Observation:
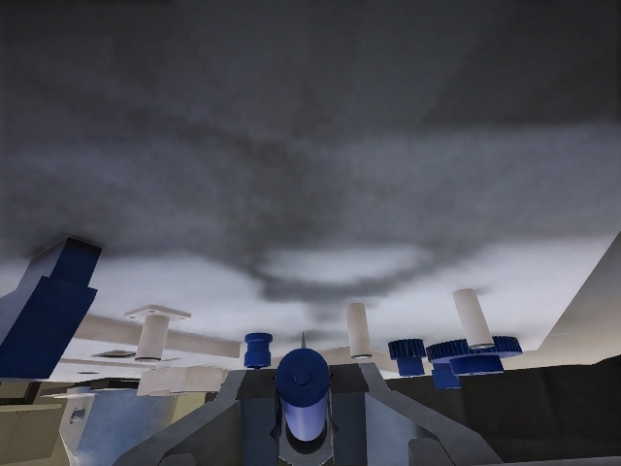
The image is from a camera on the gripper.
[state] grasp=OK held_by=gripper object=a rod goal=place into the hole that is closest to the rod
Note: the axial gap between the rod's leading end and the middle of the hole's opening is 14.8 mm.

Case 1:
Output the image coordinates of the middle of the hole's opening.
x=306, y=427
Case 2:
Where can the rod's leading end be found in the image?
x=306, y=417
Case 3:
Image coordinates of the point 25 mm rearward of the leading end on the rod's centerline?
x=305, y=400
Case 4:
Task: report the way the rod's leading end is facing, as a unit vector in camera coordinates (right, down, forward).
[0.01, 0.70, 0.71]
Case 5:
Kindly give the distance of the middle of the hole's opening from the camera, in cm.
14.5 cm
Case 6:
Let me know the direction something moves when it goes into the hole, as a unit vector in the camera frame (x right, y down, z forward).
[-0.01, 0.52, 0.85]
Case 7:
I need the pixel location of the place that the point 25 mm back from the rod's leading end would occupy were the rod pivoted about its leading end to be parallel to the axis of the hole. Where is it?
x=306, y=421
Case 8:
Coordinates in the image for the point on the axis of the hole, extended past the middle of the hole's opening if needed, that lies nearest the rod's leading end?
x=306, y=430
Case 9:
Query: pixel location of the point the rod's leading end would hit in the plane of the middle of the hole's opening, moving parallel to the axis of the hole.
x=306, y=416
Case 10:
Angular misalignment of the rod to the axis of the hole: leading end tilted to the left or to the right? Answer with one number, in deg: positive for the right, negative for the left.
+1.0
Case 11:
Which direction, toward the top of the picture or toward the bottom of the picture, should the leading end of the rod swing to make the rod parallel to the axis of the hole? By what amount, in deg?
13.1° up
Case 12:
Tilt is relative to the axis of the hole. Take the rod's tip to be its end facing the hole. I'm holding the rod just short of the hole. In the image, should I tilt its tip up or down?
Up
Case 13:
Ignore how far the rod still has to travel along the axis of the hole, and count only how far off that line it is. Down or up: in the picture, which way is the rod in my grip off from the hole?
up
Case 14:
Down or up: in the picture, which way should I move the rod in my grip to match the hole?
down
